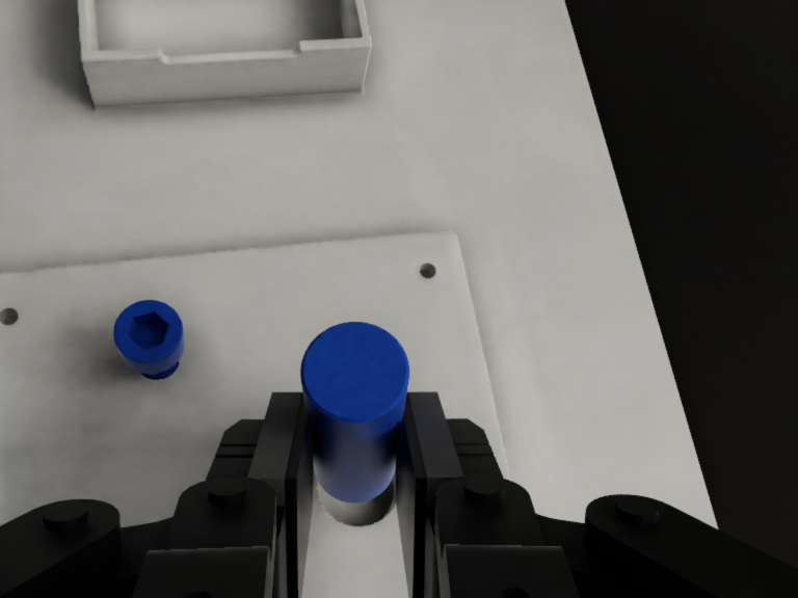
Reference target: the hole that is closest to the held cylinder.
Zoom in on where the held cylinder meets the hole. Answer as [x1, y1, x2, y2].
[220, 328, 490, 598]
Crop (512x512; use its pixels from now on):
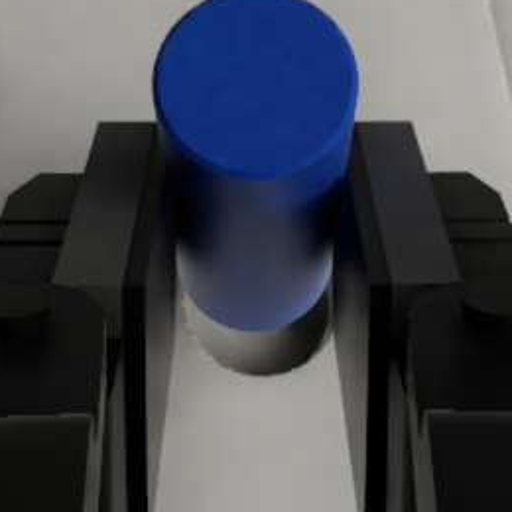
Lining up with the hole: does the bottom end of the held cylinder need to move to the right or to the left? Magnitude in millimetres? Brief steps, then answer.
Leading end at (255, 255), hole at (261, 294)
Gap along the axis ≈ 10.6 mm
Pushed straight in, it lands at (243, 273)
Its miss has a component of 18.3 px to the left
Scale that way ≈ 9.09 px/mm
Offset = 18.3 / 9.09 = 2.0 mm
Answer: 2.0 mm right
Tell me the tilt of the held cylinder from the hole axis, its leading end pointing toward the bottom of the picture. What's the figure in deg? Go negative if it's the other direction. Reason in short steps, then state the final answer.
Leading end at (255, 255)
30 mm back along its center line: (255, 160)
If it were straight, that would be at (294, 191)
The difference has a component of 30.5 px toward the top of the picture
At about 11.21 px/mm, that's 30.5 / 11.21 = 2.7 mm
Its top leans asin(2.7 / 30) = 5° that way, so its leading end points toward the bottom of the picture
Answer: 5
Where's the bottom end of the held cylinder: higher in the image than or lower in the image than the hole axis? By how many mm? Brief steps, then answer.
Leading end at (255, 255), hole at (261, 294)
Gap along the axis ≈ 10.6 mm
Pushed straight in, it lands at (243, 273)
Its miss has a component of 20.4 px toward the top of the picture
Scale that way ≈ 9.19 px/mm
Offset = 20.4 / 9.19 = 2.2 mm
Answer: 2.2 mm higher
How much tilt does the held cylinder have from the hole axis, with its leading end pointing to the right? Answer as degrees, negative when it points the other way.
7
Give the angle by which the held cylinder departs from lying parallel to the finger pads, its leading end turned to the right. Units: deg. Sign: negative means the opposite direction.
0
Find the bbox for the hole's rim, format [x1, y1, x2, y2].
[183, 216, 339, 375]
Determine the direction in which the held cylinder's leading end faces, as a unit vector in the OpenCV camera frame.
[-0.04, 0.44, 0.90]
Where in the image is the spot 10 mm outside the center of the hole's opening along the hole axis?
(273, 278)
